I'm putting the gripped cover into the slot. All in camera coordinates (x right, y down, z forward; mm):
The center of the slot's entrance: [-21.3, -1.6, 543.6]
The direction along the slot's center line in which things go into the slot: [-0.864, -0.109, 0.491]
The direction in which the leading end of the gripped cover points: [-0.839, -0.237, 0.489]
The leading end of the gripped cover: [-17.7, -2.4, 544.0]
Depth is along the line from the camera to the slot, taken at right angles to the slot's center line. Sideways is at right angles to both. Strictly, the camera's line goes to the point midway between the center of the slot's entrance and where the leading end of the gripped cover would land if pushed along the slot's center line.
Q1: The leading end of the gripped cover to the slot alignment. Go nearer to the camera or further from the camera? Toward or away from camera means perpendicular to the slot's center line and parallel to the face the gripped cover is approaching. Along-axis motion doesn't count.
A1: nearer
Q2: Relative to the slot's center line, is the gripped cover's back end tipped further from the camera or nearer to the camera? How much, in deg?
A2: 0 degrees
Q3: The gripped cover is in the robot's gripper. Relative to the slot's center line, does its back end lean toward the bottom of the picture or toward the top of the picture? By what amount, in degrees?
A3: down, 7 degrees
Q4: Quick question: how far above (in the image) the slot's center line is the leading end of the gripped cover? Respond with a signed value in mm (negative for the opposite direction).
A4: 1
